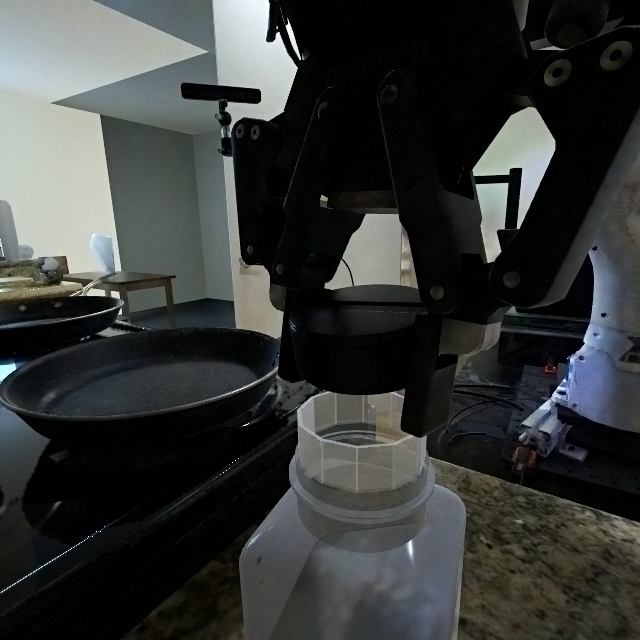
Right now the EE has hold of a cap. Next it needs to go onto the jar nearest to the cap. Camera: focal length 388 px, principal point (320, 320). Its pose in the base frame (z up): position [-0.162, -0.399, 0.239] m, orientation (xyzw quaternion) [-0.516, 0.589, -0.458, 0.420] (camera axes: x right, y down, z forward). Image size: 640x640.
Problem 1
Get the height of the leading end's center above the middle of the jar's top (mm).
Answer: 19 mm
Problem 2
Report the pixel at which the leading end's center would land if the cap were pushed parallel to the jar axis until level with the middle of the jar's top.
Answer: (366, 402)
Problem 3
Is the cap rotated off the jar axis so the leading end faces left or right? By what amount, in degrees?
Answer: Right, 5 deg
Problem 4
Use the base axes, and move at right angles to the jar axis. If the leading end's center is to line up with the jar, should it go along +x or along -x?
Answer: -x
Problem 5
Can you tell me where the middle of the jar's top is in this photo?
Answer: (360, 412)
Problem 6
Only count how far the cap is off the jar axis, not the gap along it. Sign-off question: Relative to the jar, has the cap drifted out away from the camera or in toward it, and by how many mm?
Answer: Out away from the camera, 8 mm
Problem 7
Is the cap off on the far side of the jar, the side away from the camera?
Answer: Yes
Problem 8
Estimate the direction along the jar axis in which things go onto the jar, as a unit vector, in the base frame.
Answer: [0.00, 0.00, -1.00]
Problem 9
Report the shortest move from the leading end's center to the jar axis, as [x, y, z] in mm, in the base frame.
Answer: [-7.6, 4.1, 0.0]
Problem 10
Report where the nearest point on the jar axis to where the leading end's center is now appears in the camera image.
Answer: (360, 364)
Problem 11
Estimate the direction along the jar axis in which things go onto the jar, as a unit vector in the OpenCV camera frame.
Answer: [0.02, 0.97, 0.23]
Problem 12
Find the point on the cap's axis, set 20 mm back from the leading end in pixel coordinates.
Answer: (362, 306)
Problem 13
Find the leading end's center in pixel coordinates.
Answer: (367, 356)
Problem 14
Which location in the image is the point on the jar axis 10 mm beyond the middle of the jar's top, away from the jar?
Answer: (360, 387)
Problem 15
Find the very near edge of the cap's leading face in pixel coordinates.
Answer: (368, 396)
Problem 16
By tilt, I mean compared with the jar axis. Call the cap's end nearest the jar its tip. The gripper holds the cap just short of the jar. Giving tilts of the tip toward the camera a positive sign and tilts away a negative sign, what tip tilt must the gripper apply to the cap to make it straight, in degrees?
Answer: +9°
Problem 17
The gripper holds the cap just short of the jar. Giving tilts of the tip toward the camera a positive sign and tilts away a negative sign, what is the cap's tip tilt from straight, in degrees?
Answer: -9°
